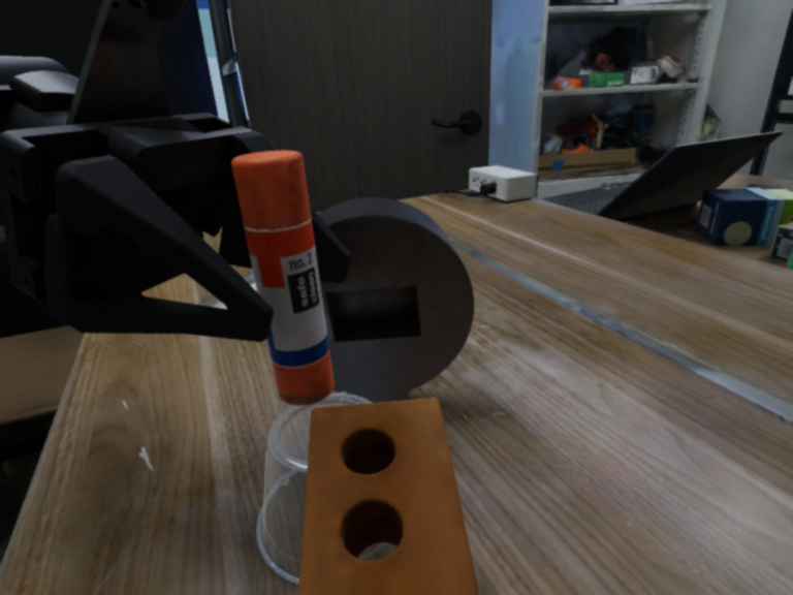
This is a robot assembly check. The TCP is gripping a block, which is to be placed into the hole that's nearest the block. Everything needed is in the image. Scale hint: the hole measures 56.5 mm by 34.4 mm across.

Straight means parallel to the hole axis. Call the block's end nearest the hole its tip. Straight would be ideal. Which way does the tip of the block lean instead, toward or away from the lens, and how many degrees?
Toward the lens, 14°

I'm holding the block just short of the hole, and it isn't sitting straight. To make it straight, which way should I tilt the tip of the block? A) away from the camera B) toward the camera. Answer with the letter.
A

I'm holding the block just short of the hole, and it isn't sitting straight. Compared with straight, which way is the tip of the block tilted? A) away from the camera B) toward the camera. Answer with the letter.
B
